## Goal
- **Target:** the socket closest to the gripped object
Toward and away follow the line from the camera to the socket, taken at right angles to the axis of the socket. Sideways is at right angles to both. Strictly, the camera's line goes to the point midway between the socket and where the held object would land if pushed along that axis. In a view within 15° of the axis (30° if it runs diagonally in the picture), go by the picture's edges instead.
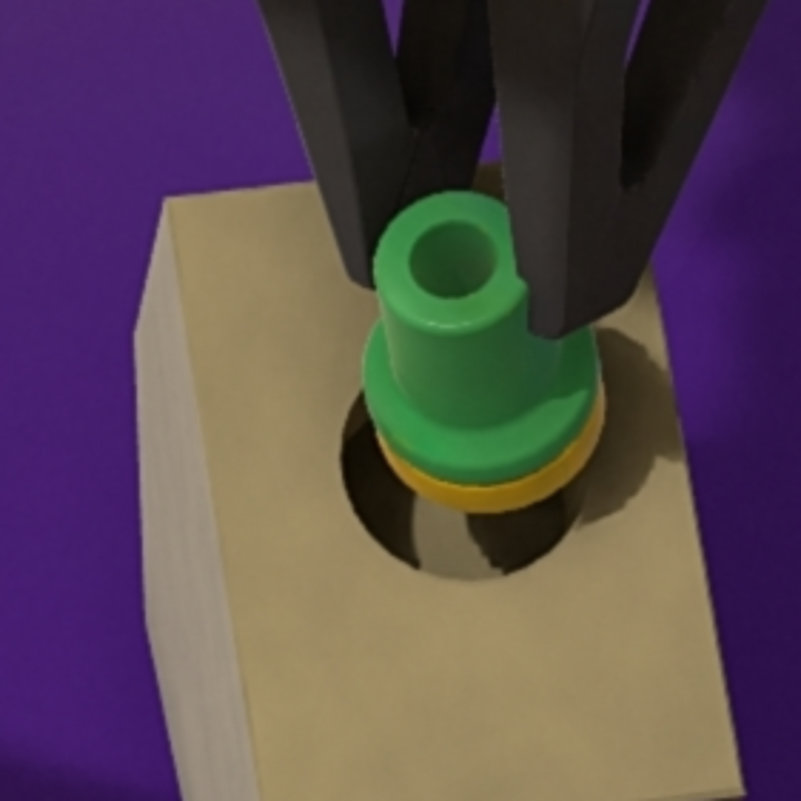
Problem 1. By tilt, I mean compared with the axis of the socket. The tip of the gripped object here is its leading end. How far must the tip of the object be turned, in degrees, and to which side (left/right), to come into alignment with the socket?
16 degrees, left
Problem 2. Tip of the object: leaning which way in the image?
Right
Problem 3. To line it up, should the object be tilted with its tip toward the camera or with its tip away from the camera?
Tilt it 5° with its tip away from the camera.
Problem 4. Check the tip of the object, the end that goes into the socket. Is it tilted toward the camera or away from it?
Toward the camera
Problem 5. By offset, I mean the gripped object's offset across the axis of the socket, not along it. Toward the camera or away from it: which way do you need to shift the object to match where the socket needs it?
Toward
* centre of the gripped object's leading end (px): (490, 411)
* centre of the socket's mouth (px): (465, 459)
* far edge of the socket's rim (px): (508, 348)
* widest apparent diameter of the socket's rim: 251 px
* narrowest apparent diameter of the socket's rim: 237 px
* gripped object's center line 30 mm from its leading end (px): (455, 265)
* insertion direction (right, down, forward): [-0.11, 0.28, 0.95]
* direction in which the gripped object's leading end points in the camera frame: [0.12, 0.43, 0.89]
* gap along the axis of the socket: 4.6 mm
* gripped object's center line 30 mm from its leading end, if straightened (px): (528, 314)
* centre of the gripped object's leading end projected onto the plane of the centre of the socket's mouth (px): (485, 426)
